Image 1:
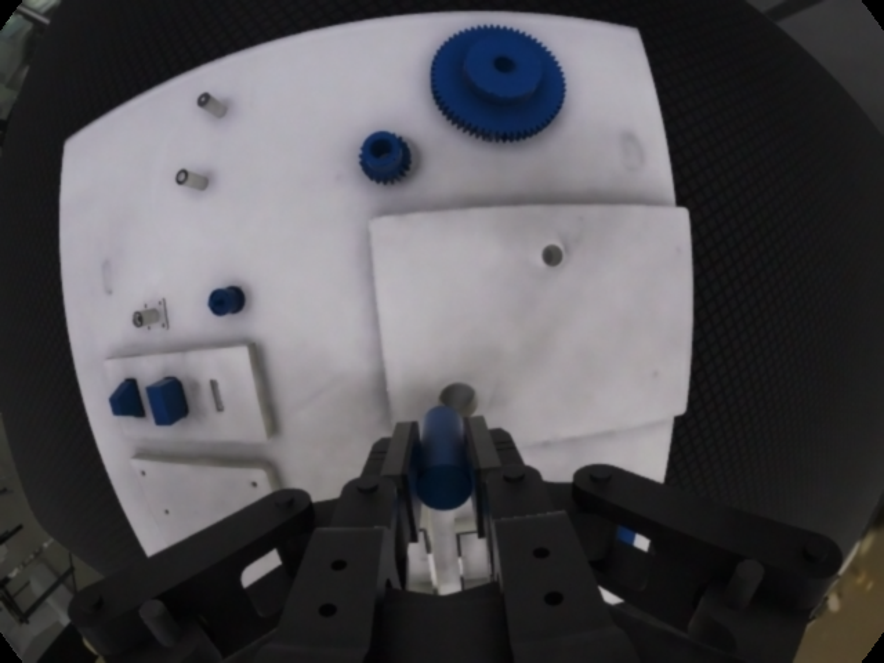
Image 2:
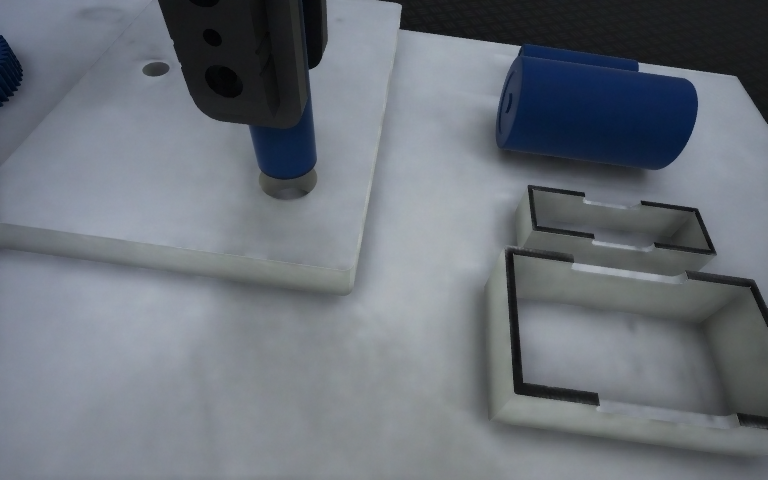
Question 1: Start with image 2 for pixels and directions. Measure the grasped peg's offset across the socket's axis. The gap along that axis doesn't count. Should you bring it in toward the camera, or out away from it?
Out away from it
